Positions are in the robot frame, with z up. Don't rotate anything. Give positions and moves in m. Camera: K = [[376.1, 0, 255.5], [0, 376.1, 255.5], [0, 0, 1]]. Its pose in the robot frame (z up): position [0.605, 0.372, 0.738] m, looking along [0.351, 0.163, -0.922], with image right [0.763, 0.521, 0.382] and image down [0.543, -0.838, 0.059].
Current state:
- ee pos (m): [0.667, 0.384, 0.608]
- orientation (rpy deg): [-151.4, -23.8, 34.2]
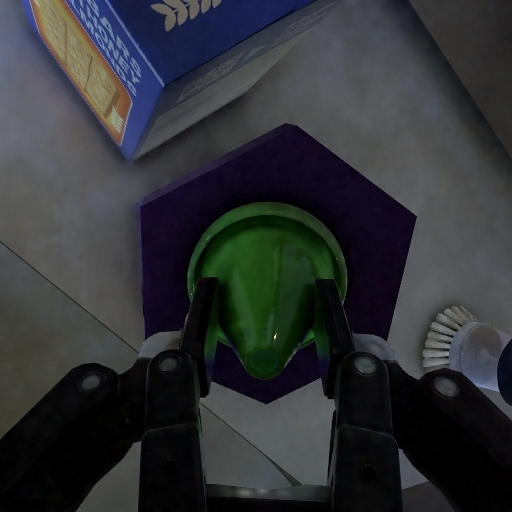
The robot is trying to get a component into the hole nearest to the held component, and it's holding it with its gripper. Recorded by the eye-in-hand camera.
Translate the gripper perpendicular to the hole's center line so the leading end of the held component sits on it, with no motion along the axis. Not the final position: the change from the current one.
[0.012, -0.002, -0.001]
